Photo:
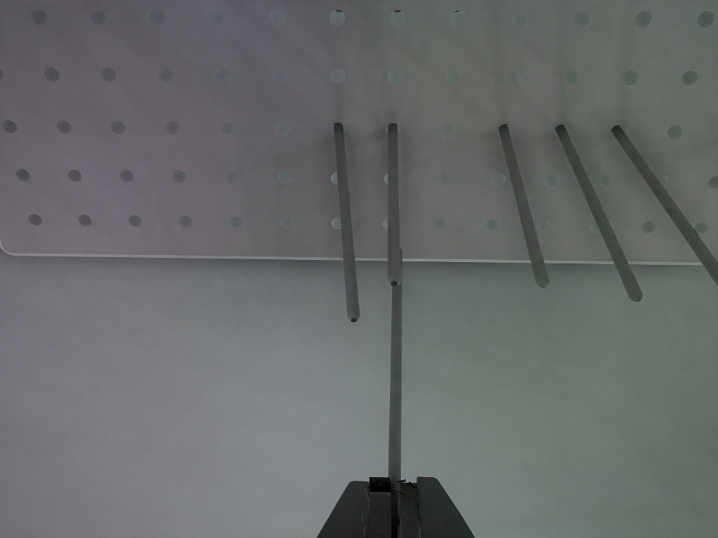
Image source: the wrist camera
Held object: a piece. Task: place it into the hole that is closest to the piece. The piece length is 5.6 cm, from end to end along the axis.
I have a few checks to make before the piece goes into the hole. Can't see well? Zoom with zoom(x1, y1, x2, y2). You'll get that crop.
zoom(280, 90, 520, 330)
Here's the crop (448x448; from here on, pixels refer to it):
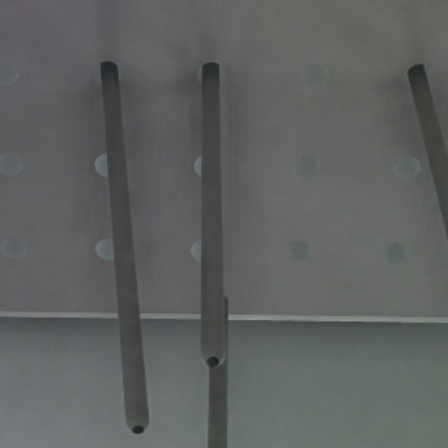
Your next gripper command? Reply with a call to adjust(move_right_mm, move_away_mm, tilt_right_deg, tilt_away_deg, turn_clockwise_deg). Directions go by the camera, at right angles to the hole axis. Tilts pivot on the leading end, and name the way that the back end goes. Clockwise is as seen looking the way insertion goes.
adjust(-1.5, 2.3, 1, -8, 0)
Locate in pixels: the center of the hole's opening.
(203, 250)
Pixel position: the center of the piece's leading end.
(219, 296)
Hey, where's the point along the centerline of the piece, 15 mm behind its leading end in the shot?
(218, 408)
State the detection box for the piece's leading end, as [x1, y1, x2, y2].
[210, 290, 228, 303]
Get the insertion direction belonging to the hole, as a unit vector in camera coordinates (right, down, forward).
[0.03, -0.56, 0.83]
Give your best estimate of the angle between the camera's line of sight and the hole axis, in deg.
30.8 degrees
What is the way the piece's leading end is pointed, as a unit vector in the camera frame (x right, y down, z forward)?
[0.05, -0.67, 0.74]
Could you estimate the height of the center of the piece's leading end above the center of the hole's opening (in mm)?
12.6 mm
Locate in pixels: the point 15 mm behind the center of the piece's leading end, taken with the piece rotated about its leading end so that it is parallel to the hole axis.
(221, 391)
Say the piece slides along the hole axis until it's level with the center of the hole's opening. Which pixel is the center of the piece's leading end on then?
(218, 230)
